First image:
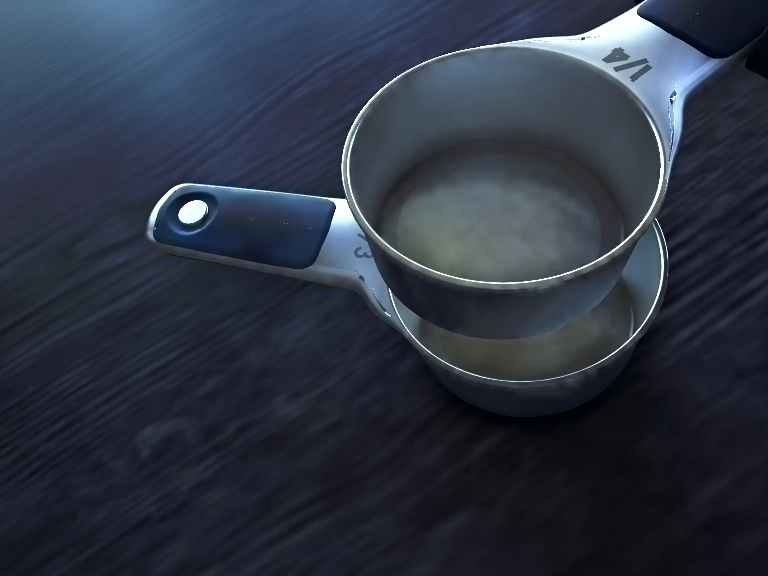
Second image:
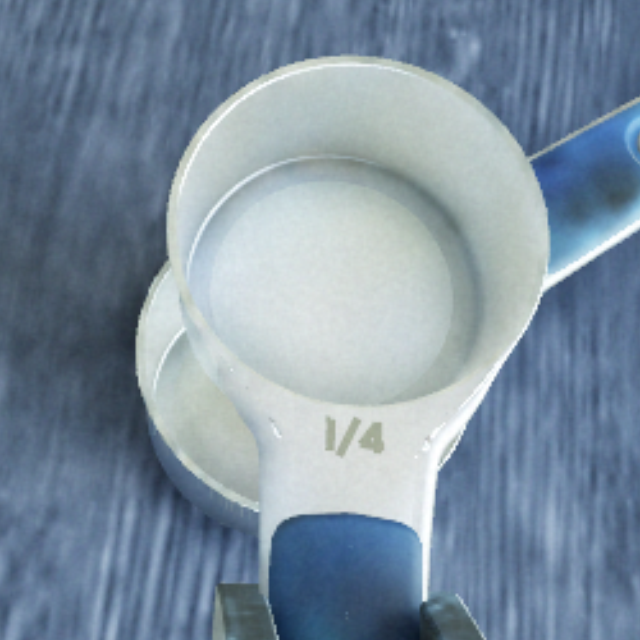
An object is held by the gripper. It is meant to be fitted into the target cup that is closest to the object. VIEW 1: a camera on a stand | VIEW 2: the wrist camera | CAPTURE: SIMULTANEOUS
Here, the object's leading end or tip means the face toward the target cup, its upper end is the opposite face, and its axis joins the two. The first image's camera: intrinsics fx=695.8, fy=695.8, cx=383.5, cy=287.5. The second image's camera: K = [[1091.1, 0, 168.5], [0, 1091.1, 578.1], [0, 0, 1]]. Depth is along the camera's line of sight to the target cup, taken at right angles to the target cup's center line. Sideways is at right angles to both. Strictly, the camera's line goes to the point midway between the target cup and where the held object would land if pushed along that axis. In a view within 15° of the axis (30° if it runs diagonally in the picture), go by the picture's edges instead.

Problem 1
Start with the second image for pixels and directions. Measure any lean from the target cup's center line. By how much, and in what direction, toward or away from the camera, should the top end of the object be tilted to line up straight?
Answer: 5.1° away from the camera
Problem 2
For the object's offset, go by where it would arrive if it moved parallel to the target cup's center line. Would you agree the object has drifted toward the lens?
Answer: No
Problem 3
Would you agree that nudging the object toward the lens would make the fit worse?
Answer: No
